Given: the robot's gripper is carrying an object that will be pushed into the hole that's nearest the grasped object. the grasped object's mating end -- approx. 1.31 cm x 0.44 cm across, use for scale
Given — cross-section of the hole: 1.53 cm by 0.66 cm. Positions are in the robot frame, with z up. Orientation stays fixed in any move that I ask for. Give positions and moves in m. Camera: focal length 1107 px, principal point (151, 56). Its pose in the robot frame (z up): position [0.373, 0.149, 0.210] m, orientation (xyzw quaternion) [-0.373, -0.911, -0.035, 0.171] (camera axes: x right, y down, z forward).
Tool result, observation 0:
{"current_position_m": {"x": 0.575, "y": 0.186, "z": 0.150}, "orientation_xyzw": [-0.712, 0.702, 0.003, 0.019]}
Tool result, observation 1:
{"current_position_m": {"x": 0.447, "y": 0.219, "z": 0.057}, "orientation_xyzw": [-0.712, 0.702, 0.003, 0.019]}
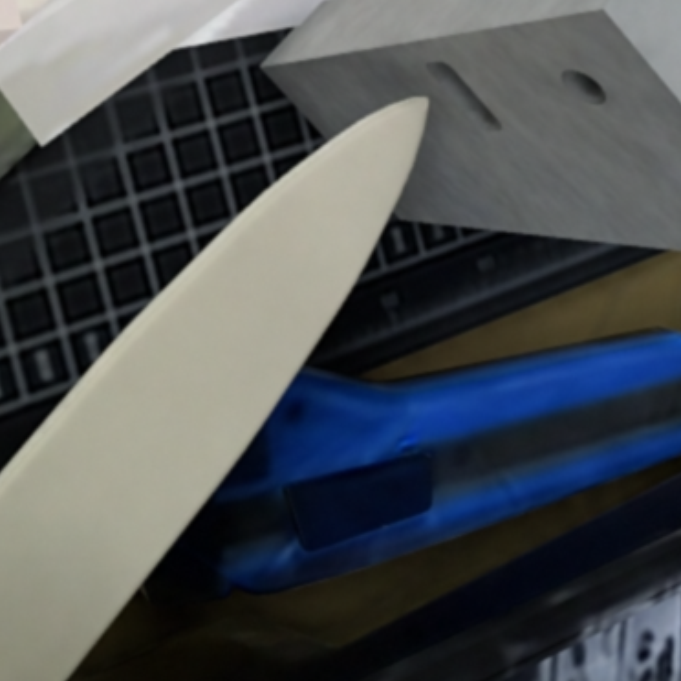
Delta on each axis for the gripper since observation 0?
{"x": -0.128, "y": 0.033, "z": -0.093}
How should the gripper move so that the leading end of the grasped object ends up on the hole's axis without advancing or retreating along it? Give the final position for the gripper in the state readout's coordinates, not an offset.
{"x": 0.447, "y": 0.222, "z": 0.062}
